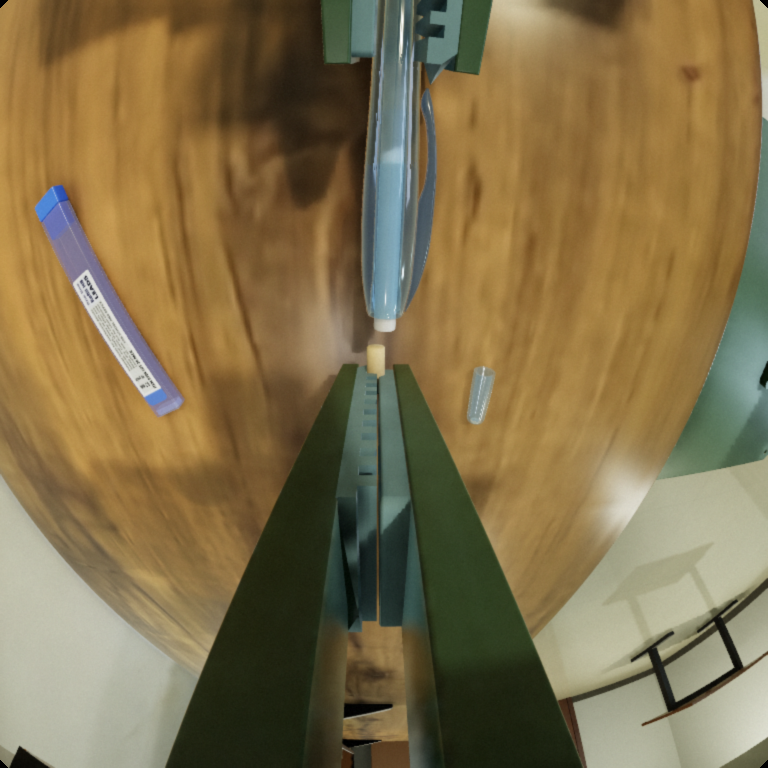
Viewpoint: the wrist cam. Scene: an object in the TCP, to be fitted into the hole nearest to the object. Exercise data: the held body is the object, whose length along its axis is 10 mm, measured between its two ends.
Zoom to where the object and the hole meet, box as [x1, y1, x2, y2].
[350, 300, 450, 400]
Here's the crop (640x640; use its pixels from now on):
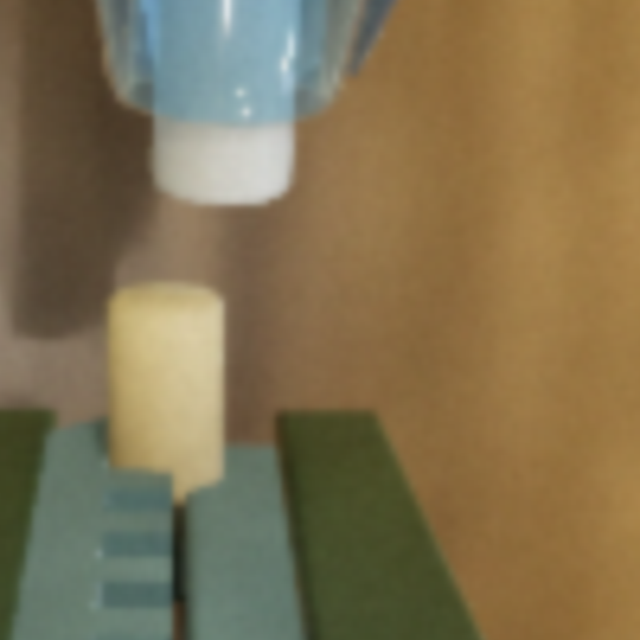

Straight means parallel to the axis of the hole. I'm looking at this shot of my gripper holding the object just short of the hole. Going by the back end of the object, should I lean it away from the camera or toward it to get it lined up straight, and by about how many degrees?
Away from the camera, 6°

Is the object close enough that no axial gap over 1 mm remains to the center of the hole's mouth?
No
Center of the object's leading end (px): [165, 294]
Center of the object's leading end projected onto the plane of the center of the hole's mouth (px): [168, 203]
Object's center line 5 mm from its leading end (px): [165, 450]
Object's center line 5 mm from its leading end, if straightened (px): [161, 444]

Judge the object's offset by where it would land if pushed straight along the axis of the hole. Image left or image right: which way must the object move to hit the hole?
Image right

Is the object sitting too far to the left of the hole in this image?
Yes
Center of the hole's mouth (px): [220, 184]

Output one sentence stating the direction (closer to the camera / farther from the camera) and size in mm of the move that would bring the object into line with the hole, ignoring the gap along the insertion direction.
Move it 2.2 mm farther from the camera.

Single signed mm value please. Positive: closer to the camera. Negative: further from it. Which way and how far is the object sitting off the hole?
2.2
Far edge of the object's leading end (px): [167, 281]
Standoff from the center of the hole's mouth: 2.9 mm
